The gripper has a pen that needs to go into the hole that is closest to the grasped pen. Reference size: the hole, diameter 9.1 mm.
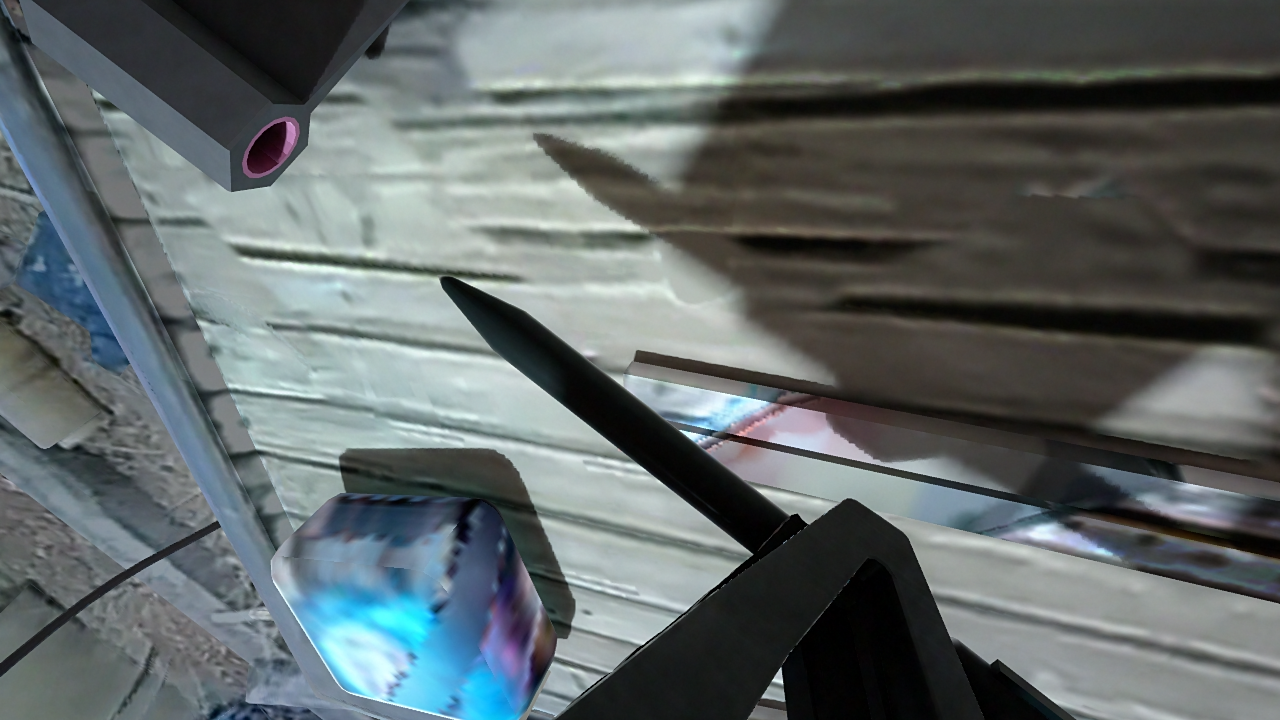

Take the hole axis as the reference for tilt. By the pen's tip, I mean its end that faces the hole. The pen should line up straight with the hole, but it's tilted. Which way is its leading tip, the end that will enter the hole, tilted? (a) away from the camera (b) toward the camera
a

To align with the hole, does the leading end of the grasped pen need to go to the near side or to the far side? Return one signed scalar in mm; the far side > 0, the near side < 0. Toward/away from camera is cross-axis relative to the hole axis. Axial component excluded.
0

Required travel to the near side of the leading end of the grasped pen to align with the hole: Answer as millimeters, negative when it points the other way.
0
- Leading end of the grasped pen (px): [437, 275]
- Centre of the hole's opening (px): [271, 147]
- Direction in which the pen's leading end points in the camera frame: [-0.79, -0.61, 0.08]
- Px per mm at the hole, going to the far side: 3.6
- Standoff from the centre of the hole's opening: 30 mm
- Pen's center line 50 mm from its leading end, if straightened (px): [697, 474]
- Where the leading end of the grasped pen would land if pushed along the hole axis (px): [273, 148]
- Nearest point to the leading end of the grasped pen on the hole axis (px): [436, 275]
